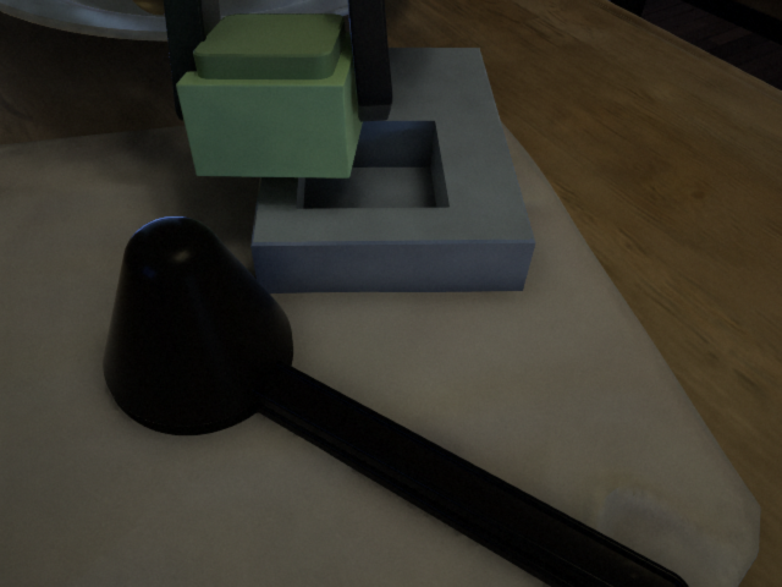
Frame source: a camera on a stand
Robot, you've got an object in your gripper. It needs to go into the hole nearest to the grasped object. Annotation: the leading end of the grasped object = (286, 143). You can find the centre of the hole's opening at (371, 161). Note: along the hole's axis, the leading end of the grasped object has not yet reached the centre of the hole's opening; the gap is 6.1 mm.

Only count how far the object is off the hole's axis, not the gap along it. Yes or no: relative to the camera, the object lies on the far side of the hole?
No

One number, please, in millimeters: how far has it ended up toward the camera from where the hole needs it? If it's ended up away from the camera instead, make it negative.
+0.8 mm

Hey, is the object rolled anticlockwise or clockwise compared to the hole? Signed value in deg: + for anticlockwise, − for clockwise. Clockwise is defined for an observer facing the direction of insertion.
-7

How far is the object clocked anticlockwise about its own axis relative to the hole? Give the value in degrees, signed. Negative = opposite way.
-7

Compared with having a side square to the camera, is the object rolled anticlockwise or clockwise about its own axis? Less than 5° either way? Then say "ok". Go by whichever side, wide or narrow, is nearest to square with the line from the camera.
clockwise

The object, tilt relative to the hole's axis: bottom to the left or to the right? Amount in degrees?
2° right

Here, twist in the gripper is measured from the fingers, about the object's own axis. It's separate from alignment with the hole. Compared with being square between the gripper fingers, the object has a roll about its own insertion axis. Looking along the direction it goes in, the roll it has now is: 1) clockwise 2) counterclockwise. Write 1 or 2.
1

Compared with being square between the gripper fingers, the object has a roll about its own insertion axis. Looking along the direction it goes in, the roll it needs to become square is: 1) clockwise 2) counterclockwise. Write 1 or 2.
2

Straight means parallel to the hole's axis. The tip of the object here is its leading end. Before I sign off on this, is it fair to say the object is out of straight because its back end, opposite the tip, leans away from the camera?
Yes

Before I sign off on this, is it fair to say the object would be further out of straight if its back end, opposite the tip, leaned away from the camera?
Yes

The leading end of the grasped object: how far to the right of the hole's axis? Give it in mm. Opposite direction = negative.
-18.9

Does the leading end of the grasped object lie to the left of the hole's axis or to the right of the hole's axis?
left
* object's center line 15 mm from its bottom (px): (278, 76)
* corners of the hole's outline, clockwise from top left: (302, 120), (435, 120), (449, 207), (296, 208)
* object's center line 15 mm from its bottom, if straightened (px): (280, 81)
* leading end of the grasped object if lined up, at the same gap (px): (371, 138)
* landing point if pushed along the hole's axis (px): (289, 165)
